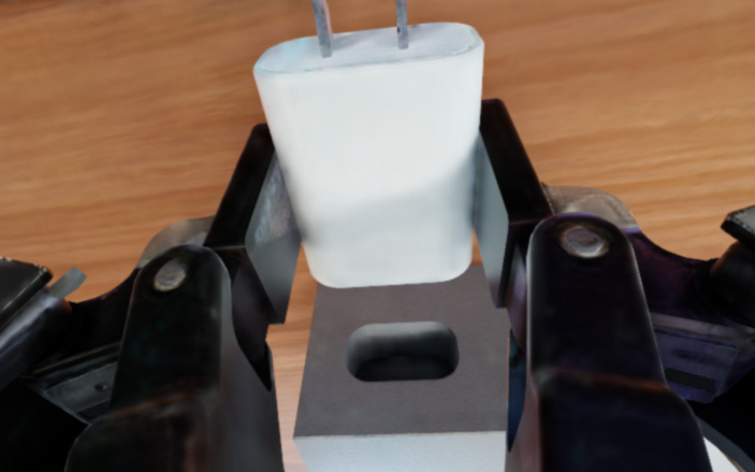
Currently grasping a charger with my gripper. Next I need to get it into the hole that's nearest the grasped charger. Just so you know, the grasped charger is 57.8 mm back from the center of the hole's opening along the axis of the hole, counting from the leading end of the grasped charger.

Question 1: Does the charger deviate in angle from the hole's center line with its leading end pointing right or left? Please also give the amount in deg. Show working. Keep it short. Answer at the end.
Leading end at [389, 252]
50 mm back along its center line: [364, 28]
If it were straight, that would be at [367, 30]
The difference has a component of 2.8 px left
At about 6.0 px/mm, that's 2.8 / 6.0 = 0.5 mm
Its tail end leans asin(0.5 / 50) = 1° that way, so its leading end points right
Final answer: right, 1°

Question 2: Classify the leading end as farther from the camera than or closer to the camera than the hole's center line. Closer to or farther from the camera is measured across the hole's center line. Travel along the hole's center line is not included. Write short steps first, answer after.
Leading end at [389, 252], hole at [401, 350]
Gap along the axis ≈ 57.8 mm
Pushed straight in, it lands at [402, 378]
Its miss has a component of 28.4 px closer to the camera
Scale that way ≈ 2.5 px/mm
Offset = 28.4 / 2.5 = 11.4 mm
Final answer: closer

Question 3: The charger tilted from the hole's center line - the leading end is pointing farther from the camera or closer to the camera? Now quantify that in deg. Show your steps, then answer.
Leading end at [389, 252]
50 mm back along its center line: [364, 28]
If it were straight, that would be at [367, 30]
The difference has a component of 2.8 px farther from the camera
At about 1.7 px/mm, that's 2.8 / 1.7 = 1.6 mm
Its tail end leans asin(1.6 / 50) = 2° that way, so its leading end points closer to the camera
Final answer: closer, 2°

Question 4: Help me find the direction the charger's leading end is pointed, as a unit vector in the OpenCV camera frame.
[0.11, 0.75, 0.65]

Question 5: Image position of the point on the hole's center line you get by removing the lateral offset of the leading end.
[389, 223]
